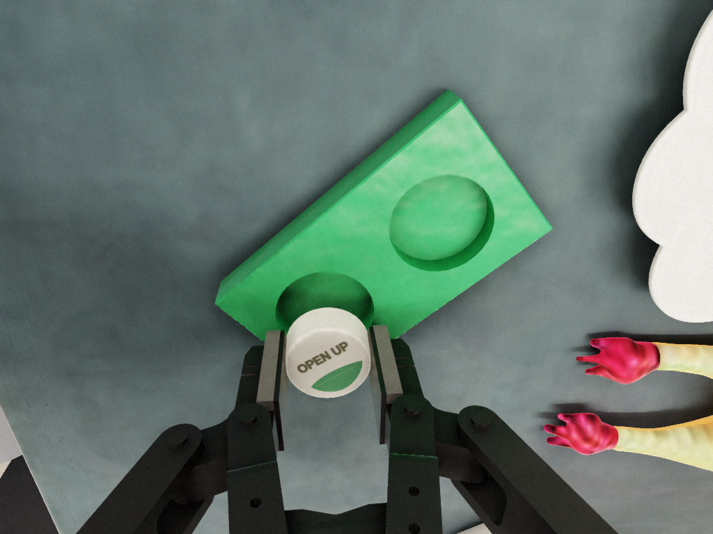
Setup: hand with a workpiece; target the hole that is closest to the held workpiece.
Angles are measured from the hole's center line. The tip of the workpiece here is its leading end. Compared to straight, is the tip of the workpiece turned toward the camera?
No
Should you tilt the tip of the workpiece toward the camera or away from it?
toward
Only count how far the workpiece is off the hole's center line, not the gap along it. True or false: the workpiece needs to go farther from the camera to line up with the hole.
False
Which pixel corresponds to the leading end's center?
(327, 342)
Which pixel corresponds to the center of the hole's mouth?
(325, 313)
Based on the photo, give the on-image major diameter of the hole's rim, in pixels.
99
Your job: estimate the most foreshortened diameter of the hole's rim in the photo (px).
80
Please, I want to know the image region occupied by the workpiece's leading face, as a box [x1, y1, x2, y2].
[285, 307, 368, 375]
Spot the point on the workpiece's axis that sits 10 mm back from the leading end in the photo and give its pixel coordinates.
(328, 358)
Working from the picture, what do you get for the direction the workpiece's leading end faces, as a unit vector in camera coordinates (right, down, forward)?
[-0.08, -0.44, 0.89]
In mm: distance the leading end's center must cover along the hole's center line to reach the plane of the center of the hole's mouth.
3.1 mm
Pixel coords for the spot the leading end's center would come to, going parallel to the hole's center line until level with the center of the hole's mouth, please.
(327, 337)
